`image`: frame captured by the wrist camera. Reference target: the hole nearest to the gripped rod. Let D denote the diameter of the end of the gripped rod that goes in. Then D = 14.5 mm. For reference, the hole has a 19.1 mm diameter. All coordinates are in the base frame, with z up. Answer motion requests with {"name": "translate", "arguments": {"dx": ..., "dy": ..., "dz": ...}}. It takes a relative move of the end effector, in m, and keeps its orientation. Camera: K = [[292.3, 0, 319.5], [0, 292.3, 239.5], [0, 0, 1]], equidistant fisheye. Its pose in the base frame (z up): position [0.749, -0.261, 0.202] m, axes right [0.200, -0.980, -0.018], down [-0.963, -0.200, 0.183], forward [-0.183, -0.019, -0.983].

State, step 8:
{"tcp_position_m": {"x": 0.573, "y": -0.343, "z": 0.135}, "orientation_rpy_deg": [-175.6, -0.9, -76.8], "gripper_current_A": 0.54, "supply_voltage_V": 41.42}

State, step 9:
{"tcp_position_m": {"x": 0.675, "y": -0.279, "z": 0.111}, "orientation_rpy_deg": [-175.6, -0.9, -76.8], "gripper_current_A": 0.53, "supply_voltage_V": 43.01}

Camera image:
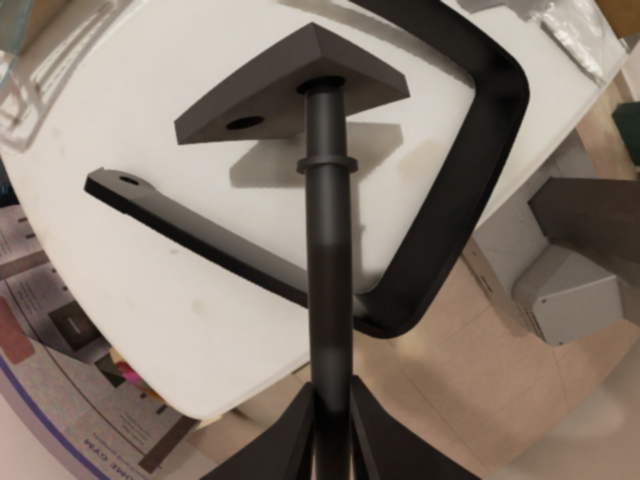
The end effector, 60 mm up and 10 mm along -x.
{"name": "translate", "arguments": {"dx": -0.010, "dy": 0.000, "dz": 0.060}}
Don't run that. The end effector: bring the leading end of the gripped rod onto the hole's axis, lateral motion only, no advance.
{"name": "translate", "arguments": {"dx": 0.000, "dy": 0.000, "dz": -0.001}}
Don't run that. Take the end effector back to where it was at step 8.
{"name": "translate", "arguments": {"dx": -0.102, "dy": -0.064, "dz": 0.024}}
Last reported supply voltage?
43.01 V
